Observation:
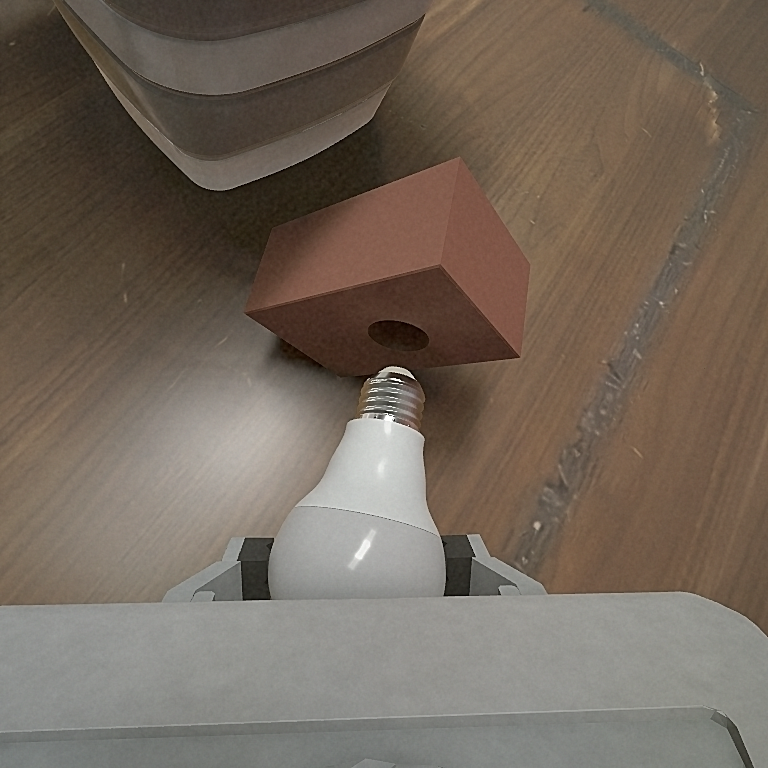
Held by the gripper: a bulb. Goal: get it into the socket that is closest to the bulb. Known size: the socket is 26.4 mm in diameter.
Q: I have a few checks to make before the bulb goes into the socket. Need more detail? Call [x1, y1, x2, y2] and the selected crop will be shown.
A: [170, 180, 600, 610]
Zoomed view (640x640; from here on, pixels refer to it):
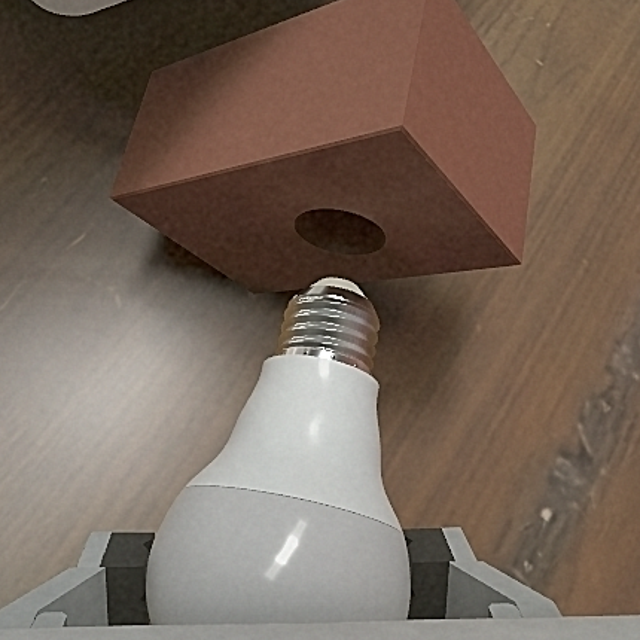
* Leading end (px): (340, 280)
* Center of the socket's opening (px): (339, 232)
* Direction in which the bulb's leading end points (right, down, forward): [0.19, -0.90, 0.40]
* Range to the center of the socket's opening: 21.9 cm
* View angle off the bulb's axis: 65°
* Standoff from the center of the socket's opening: 16.9 mm
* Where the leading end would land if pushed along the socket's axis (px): (351, 225)
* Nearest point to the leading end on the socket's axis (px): (328, 286)
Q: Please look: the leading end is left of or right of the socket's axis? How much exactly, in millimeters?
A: 2.8 mm right
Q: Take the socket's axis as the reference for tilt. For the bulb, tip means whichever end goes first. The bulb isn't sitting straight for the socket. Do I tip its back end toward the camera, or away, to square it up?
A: Away
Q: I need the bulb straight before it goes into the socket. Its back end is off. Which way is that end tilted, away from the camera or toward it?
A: Toward the camera.
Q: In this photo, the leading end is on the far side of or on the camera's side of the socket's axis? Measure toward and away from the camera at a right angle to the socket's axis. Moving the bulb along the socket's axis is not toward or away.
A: Camera's side
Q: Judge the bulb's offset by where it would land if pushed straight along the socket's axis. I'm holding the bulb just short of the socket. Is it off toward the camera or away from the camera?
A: It's off toward the camera.
